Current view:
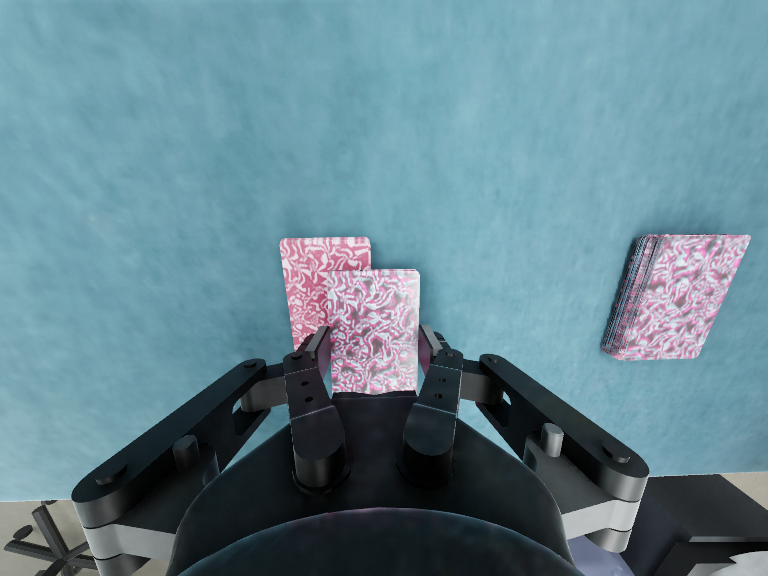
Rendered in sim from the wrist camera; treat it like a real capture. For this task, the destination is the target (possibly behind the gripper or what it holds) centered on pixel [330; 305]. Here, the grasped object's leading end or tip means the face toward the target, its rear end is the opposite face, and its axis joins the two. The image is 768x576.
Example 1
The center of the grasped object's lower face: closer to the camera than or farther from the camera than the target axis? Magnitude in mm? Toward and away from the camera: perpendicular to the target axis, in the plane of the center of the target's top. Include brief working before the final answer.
Leading end at (374, 336), target at (330, 305)
Gap along the axis ≈ 12.9 mm
Pushed straight on, it lands at (374, 327)
Its miss has a component of 11.8 px farther from the camera
Scale that way ≈ 1.29 px/mm
Offset = 11.8 / 1.29 = 9.1 mm
Answer: 9.1 mm farther
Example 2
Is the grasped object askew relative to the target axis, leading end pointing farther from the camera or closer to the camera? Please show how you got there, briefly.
Leading end at (374, 336)
10 mm back along its center line: (374, 342)
If it were straight, that would be at (374, 344)
The difference has a component of 1.8 px closer to the camera
At about 1.43 px/mm, that's 1.8 / 1.43 = 1.3 mm
Its rear end leans asin(1.3 / 10) = 7° that way, so its leading end points farther from the camera
Answer: Farther
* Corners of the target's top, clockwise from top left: (277, 240), (370, 238), (374, 360), (295, 362)
